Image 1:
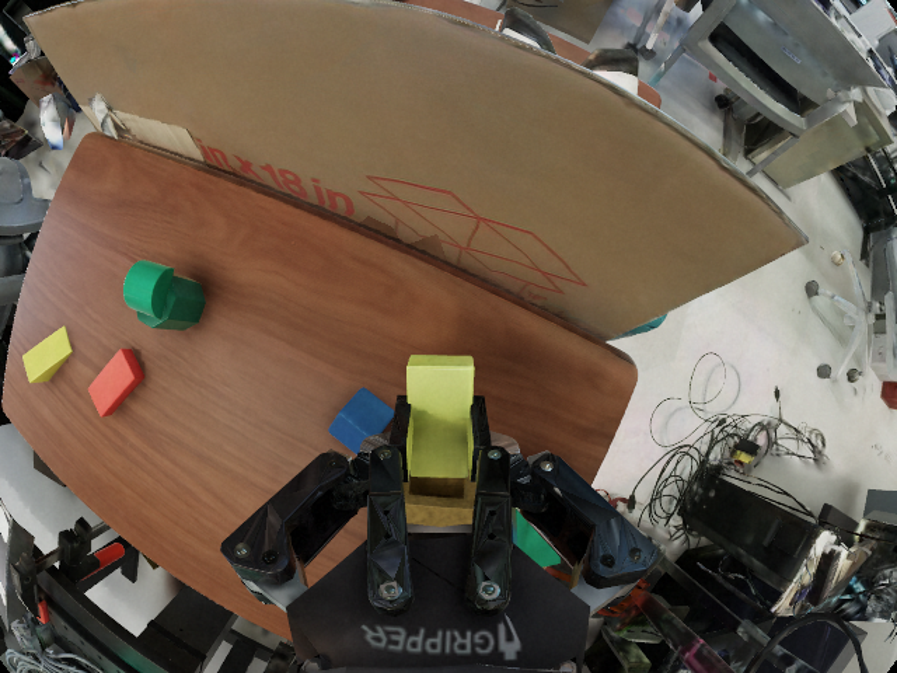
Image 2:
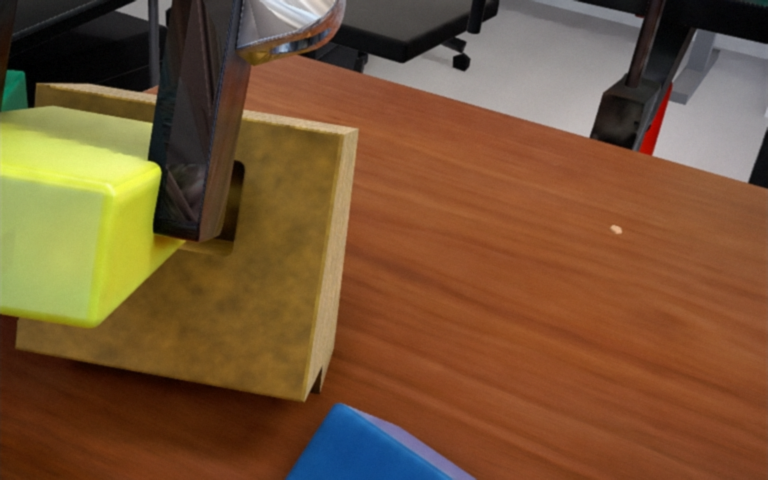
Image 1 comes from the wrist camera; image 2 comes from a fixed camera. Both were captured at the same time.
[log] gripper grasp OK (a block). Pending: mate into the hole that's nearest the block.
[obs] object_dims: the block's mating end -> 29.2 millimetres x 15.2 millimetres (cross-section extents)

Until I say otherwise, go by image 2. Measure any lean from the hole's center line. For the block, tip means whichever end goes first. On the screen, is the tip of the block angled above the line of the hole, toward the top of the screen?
Yes
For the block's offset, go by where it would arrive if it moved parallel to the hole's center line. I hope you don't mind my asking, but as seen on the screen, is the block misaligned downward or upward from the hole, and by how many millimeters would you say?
Upward, 6.6 mm
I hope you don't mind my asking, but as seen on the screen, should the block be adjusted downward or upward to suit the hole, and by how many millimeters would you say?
Downward, 6.6 mm
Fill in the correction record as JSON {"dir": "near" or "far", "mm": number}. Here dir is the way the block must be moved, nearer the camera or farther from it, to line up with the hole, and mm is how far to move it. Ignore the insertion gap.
{"dir": "far", "mm": 4.7}
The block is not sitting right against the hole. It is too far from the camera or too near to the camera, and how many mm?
Too near to the camera, by 4.7 mm.
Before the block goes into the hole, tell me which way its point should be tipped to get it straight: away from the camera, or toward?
Toward
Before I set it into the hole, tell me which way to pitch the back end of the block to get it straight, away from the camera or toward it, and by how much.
Away from the camera by 4.9°
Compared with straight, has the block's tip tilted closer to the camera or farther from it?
Farther from the camera.
